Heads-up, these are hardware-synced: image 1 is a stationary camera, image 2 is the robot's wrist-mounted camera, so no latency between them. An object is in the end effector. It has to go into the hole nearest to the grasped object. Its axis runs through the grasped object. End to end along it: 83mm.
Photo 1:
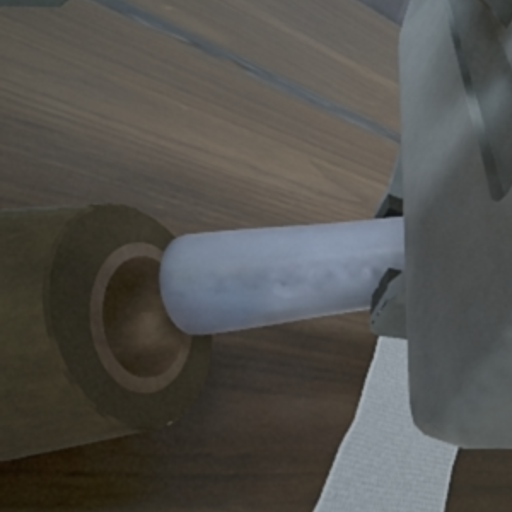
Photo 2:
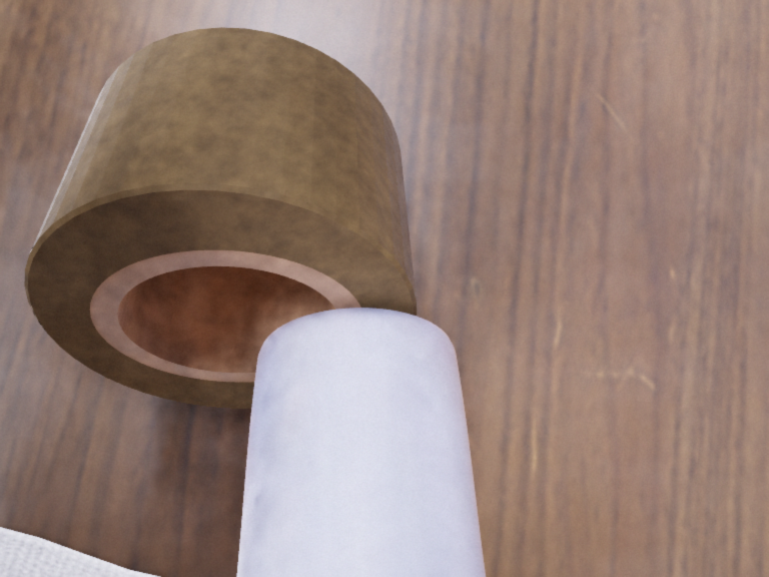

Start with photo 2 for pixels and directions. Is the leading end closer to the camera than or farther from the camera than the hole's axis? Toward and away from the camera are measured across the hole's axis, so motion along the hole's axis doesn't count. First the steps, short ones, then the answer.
Photo 2: leading end at (357,353), hole at (232,326)
Photo 1: leading end at (190,285), hole at (149,315)
Let g be the gap along the axis, d the offset away from photo 2's camera, and s the offset to the right in photo 2
s ≈ 21.6 mm
In photo 2 it looks 2.5 mm out along the axis: 0.83 g + 0.55 d - 0.07 s = 2.5
In photo 1 it looks -8.0 mm across the axis (down is positive): 0.79 d - 0.62 s = -8.0
Solving: g = 0.3 mm, d = 6.8 mm
So: Farther
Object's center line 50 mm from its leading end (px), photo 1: (372,263)
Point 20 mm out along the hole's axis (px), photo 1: (242,303)
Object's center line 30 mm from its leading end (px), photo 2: (361,526)
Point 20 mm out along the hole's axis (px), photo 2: (217,440)
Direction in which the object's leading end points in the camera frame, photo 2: [-0.05, -0.78, 0.62]
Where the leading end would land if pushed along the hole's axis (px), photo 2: (357,352)
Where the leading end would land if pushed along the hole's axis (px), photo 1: (188,285)

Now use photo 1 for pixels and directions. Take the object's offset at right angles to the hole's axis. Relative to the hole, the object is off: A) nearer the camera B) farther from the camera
B

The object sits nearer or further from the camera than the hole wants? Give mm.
Further, 21.4 mm.
